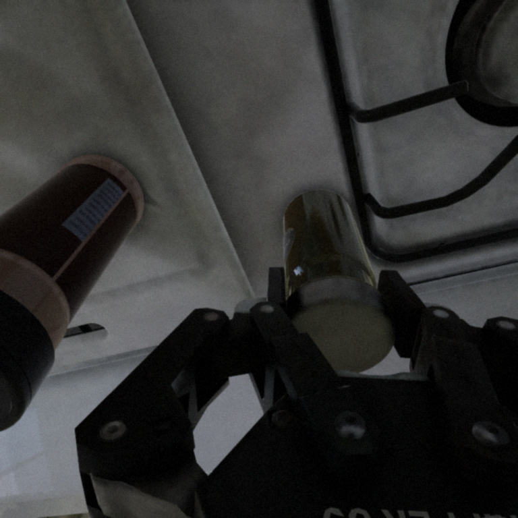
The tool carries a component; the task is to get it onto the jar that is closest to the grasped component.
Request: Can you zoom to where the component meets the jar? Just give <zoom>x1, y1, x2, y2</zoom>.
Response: <zoom>220, 200, 410, 390</zoom>
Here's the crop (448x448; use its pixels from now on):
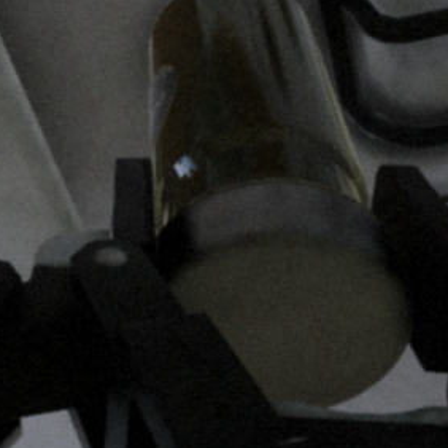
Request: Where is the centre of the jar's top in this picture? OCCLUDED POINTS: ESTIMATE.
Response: (266, 254)
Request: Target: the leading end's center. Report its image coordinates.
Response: (268, 277)
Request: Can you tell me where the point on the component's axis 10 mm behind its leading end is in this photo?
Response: (275, 317)
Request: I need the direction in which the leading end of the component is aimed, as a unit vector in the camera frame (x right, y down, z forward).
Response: [0.06, -0.56, 0.83]
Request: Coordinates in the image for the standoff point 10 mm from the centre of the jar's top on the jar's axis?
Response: (273, 290)
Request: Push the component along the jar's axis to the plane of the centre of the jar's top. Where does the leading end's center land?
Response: (261, 237)
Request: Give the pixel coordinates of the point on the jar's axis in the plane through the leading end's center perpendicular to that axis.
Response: (273, 295)
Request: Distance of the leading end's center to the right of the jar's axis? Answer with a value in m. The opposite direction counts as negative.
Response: 0.000
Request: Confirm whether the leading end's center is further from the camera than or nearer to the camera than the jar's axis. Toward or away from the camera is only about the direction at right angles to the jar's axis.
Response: Nearer
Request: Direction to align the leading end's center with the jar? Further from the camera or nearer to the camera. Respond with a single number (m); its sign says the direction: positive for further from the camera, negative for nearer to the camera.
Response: +0.005
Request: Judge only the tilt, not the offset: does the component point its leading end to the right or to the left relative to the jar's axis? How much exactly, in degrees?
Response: 0 degrees
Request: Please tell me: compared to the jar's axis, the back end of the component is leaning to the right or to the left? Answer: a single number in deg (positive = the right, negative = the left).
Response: 0
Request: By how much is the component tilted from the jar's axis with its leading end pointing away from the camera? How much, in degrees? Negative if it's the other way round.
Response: +1
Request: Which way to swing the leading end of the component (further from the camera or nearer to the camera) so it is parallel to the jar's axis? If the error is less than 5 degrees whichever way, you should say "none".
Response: none
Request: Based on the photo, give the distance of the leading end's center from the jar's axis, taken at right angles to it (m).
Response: 0.005
